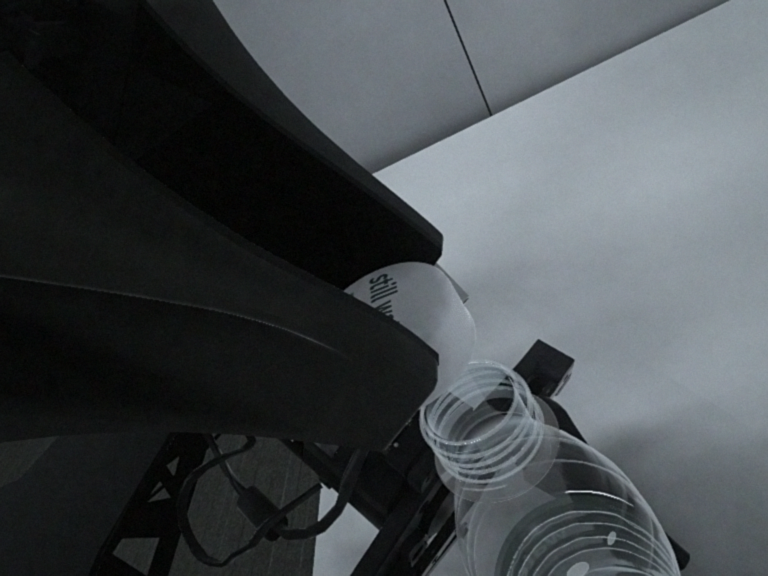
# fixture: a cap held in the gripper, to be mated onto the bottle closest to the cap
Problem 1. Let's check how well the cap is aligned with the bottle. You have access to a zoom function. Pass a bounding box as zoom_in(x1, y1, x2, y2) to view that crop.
zoom_in(220, 176, 620, 576)
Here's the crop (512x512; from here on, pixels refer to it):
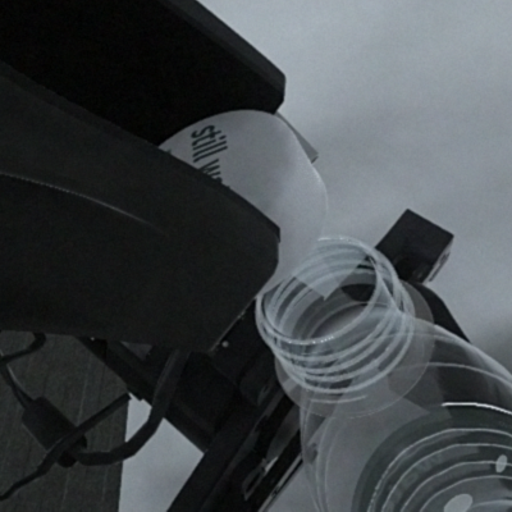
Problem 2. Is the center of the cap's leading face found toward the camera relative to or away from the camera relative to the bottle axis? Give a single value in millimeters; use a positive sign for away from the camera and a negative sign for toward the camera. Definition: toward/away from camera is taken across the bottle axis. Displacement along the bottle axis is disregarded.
-5.0
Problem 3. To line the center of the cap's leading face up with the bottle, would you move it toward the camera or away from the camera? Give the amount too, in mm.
away, 5.0 mm
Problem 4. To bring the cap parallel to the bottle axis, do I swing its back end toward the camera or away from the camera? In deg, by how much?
toward, 1°
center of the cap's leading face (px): [234, 229]
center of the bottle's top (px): [316, 284]
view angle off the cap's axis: 52°
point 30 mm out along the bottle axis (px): [245, 170]
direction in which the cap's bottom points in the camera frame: [0.47, 0.72, 0.52]
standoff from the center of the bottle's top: 25.2 mm
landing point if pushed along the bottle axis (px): [297, 322]
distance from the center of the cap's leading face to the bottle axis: 8.2 mm
